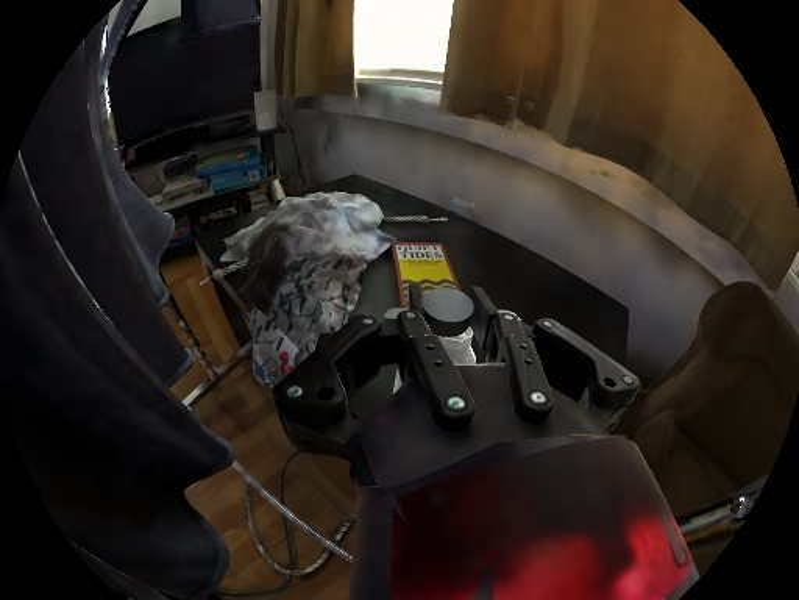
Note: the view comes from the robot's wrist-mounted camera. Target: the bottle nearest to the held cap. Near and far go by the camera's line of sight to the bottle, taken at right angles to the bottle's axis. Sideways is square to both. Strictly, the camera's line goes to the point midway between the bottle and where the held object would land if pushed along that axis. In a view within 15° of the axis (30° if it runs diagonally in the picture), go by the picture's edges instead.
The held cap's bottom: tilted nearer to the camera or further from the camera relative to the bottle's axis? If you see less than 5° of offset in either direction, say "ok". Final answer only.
ok
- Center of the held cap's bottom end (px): (445, 318)
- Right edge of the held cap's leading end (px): (469, 325)
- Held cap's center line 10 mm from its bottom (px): (447, 306)
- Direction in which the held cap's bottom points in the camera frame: [-0.03, 0.77, 0.64]
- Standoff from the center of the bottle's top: 4.2 mm
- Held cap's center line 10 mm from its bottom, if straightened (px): (448, 307)
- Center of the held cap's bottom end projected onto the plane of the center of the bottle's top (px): (443, 323)
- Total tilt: 6°
